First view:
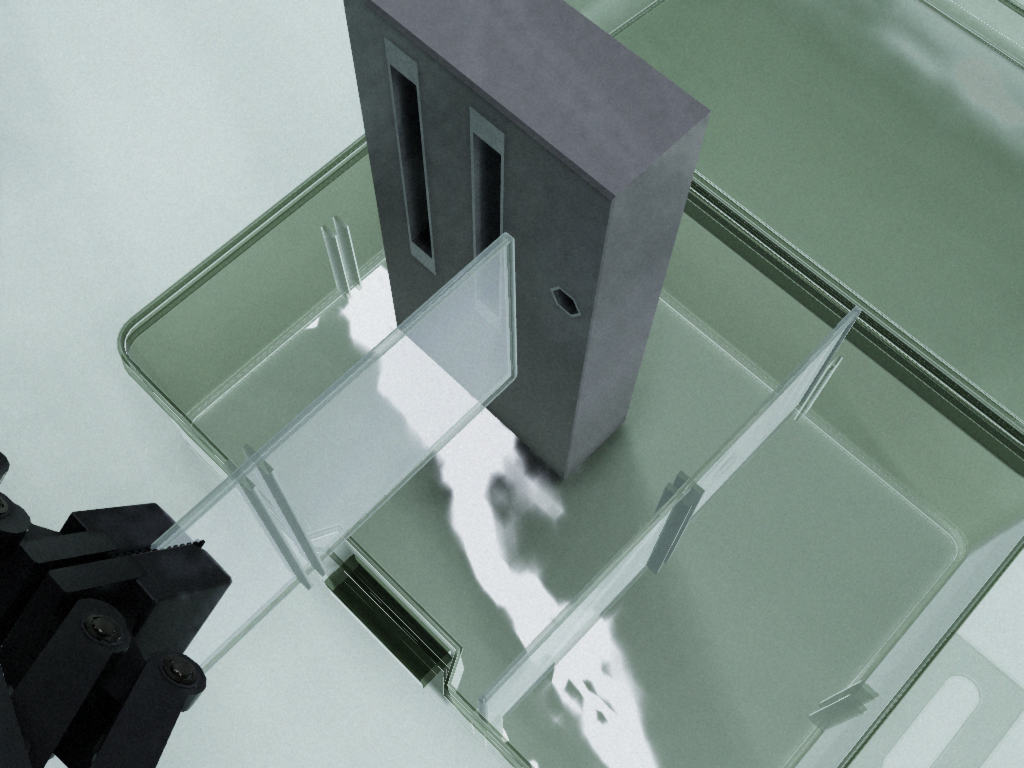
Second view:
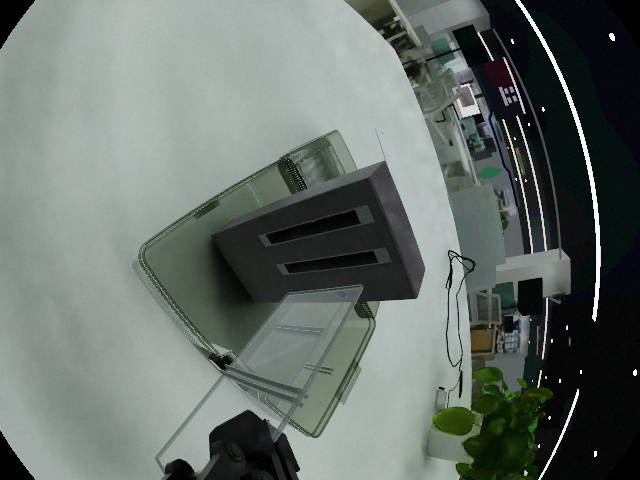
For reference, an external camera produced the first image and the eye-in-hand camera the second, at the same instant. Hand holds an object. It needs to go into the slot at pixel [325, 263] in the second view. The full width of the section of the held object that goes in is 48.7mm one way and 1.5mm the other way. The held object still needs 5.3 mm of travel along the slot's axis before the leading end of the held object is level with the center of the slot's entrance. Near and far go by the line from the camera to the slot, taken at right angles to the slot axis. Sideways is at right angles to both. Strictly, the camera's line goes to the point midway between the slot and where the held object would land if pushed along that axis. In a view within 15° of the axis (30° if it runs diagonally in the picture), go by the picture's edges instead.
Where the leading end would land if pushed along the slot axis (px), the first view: (533, 292)
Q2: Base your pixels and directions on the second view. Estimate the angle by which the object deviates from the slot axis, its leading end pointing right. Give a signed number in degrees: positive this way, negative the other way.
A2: -1
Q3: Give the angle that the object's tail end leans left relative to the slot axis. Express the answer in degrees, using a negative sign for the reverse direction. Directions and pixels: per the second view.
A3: -1
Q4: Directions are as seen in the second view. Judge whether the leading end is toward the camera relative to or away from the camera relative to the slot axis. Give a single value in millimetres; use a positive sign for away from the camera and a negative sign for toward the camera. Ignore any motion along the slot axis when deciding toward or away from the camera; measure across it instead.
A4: 12
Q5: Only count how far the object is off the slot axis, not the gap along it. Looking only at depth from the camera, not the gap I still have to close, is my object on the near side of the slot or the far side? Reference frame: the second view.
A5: It's on the far side.
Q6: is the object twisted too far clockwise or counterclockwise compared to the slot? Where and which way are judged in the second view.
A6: counterclockwise
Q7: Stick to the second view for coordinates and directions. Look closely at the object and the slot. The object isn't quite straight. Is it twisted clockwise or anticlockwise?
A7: anticlockwise
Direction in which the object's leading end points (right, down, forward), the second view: [0.45, -0.54, 0.71]
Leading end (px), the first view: (512, 311)
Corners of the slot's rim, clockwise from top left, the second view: (283, 264), (373, 250), (378, 262), (289, 273)
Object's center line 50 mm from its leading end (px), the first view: (301, 505)
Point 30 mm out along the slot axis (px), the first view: (361, 344)
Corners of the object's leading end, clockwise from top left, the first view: (507, 229), (514, 234), (517, 377), (511, 372)
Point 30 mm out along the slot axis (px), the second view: (290, 309)
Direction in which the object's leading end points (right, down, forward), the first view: [0.69, -0.65, 0.32]
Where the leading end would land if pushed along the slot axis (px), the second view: (326, 283)
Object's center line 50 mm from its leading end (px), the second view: (262, 374)
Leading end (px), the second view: (321, 290)
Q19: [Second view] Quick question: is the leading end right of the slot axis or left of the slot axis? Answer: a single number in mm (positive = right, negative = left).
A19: 6
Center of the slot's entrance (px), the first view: (487, 235)
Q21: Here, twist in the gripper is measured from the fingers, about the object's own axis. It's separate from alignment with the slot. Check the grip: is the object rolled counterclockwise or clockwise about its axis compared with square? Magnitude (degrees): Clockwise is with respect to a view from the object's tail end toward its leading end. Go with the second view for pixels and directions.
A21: 0°
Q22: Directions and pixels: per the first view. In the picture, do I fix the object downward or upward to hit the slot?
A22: Fix it upward in the picture.
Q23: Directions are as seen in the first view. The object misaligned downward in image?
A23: Yes
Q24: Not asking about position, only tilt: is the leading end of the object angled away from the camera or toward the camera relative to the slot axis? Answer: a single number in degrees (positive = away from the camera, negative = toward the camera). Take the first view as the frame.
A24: 1
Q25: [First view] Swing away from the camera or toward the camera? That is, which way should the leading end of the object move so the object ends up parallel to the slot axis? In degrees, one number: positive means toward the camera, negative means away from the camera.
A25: 1
